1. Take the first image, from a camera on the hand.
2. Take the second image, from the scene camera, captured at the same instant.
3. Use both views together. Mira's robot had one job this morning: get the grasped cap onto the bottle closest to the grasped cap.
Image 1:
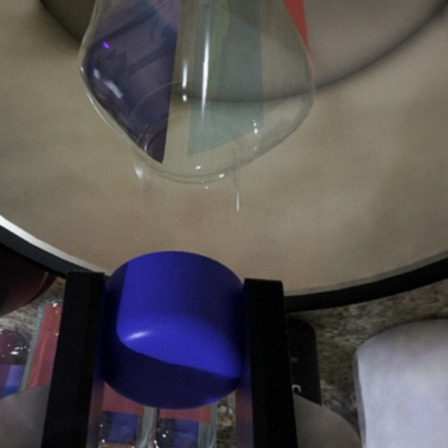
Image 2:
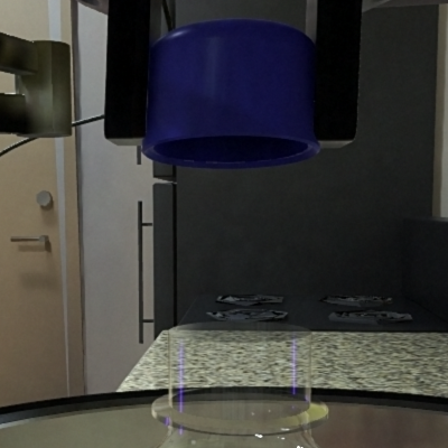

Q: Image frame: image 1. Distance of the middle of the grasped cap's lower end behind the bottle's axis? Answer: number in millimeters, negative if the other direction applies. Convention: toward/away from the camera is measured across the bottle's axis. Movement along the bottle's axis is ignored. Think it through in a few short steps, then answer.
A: Image 1: leading end at (175, 300), bottle at (189, 201)
Image 2: leading end at (229, 154), bottle at (239, 331)
Let g be the gap along the axis, d the offset away from image 1's camera, and s the offset to the right in image 1
s ≈ -1.7 mm
In image 1 it looks 21.8 mm out along the axis: 0.73 g + 0.68 d + 0.01 s = 21.8
In image 2 it looks 31.4 mm out along the axis: 0.99 g - 0.15 d = 31.4
Solving: g = 31.5 mm, d = -1.7 mm
Answer: -1.7
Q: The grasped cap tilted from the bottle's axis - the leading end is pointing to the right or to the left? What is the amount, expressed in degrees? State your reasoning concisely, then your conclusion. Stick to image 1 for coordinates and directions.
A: Leading end at (175, 300)
20 mm back along its center line: (170, 378)
If it were straight, that would be at (168, 384)
The difference has a component of 1.4 px to the right
At about 5.05 px/mm, that's 1.4 / 5.05 = 0.3 mm
Its tail end leans asin(0.3 / 20) = 1° that way, so its leading end points to the left
Answer: left, 1°
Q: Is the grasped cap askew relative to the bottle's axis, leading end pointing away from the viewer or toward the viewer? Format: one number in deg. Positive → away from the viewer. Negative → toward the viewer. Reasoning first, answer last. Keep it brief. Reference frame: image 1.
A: Leading end at (175, 300)
20 mm back along its center line: (170, 378)
If it were straight, that would be at (168, 384)
The difference has a component of 5.8 px toward the viewer
At about 2.19 px/mm, that's 5.8 / 2.19 = 2.6 mm
Its tail end leans asin(2.6 / 20) = 7° that way, so its leading end points away from the viewer
Answer: 7
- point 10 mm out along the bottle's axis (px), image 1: (187, 231)
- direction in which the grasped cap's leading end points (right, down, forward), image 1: [0.06, -0.73, 0.68]
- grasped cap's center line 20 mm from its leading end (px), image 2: (231, 41)
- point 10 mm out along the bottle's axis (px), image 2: (239, 275)
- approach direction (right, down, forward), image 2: [0.02, 0.99, 0.12]
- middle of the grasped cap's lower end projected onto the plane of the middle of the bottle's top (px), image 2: (229, 329)
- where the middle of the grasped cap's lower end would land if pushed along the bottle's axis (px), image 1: (183, 195)
